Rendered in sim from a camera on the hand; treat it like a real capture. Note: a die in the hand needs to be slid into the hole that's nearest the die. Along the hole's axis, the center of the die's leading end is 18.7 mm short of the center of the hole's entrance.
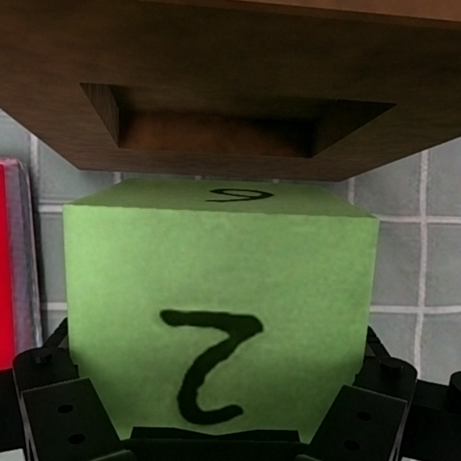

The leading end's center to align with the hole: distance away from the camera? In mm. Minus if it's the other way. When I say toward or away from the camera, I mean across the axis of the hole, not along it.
3.9
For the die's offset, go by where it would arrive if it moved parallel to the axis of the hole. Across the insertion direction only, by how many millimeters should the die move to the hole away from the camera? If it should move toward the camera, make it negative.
+3.9 mm
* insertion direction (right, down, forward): [0.03, -1.00, -0.05]
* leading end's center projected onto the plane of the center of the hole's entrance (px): [225, 127]
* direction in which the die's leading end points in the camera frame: [0.04, -0.96, -0.27]
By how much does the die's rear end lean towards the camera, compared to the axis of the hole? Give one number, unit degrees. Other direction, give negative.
-13
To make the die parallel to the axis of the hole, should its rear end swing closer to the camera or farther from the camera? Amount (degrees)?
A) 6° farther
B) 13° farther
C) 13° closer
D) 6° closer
C
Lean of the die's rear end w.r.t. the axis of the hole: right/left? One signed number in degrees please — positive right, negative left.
-1
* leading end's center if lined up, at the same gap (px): [225, 193]
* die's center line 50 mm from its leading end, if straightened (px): [219, 360]
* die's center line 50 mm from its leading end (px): [218, 348]
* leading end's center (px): [223, 192]
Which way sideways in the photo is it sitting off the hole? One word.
left
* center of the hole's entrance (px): [227, 130]
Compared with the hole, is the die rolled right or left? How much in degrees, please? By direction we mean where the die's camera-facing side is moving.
left, 6°
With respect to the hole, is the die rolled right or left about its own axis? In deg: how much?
left, 6°
